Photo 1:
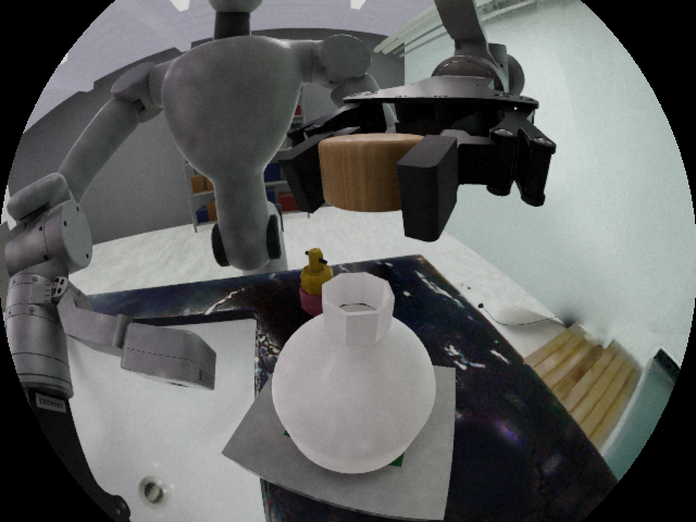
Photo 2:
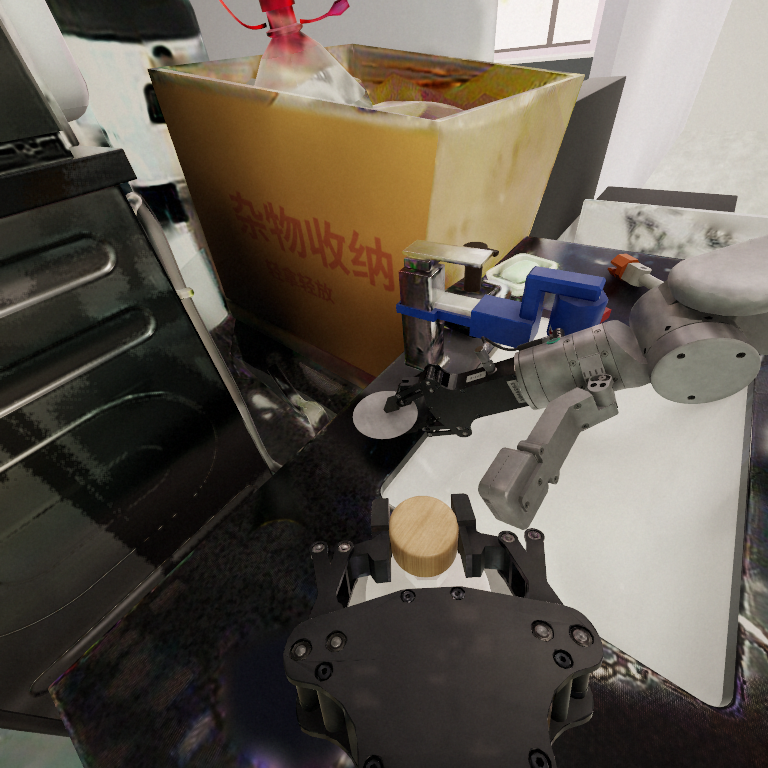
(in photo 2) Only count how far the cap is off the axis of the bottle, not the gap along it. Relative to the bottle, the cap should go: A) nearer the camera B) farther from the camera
B
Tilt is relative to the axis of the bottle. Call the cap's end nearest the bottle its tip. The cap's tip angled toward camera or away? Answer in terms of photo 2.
toward
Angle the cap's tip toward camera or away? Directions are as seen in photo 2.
away
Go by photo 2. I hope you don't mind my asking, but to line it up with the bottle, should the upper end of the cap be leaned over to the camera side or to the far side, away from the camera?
Camera side
